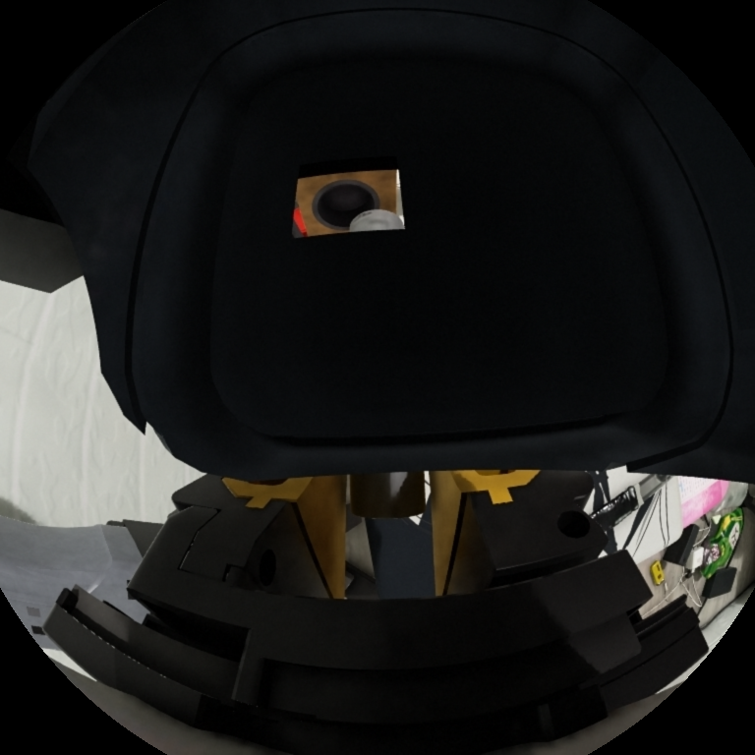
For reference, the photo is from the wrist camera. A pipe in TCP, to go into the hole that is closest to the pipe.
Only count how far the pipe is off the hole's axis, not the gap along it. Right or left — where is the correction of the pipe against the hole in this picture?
Left

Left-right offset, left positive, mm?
-14.4 mm

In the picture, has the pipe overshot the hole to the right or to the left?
It has overshot to the right.

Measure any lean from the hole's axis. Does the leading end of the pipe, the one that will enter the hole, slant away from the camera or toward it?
toward

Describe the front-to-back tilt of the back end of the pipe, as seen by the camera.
Leaning away from the camera

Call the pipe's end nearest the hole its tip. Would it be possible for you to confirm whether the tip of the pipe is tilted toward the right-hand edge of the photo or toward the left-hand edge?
It is tilted toward the right-hand edge.

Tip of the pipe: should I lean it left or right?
Left.

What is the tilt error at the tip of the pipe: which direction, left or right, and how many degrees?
Right, 4°
